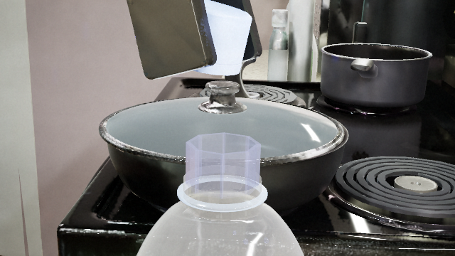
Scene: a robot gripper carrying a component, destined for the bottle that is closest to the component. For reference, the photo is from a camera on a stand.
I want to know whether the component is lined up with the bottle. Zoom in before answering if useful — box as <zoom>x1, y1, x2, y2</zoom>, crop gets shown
<zoom>90, 0, 310, 220</zoom>
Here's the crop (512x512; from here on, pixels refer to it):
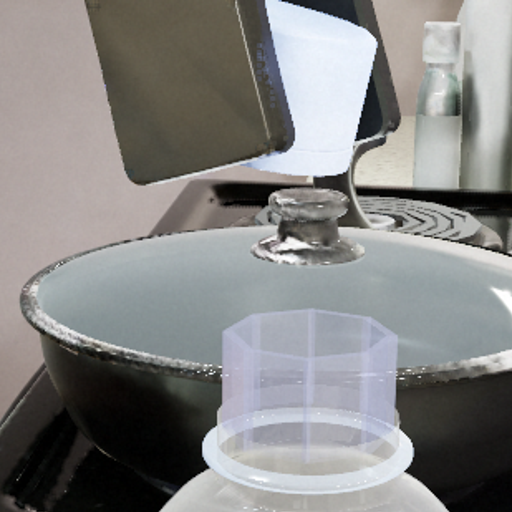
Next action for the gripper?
Swing the component's rear end 12° left and 2° away from the camera, pivoting on its lower end. Move the component 10 mm right and 3 mm toward the camera. Then push it straight on.
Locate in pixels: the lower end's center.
[242, 142]
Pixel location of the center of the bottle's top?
[310, 333]
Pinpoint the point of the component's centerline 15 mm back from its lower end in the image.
[267, 36]
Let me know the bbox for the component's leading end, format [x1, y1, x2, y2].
[135, 110, 347, 177]
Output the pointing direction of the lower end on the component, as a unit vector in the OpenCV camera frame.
[-0.24, 0.93, 0.30]
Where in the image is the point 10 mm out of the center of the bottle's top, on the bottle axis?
[311, 265]
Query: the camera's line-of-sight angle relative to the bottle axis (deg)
73°
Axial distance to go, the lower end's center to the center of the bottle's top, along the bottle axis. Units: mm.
27 mm
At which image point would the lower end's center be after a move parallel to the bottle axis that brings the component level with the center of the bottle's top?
[241, 327]
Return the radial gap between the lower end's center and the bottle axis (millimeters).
10 mm
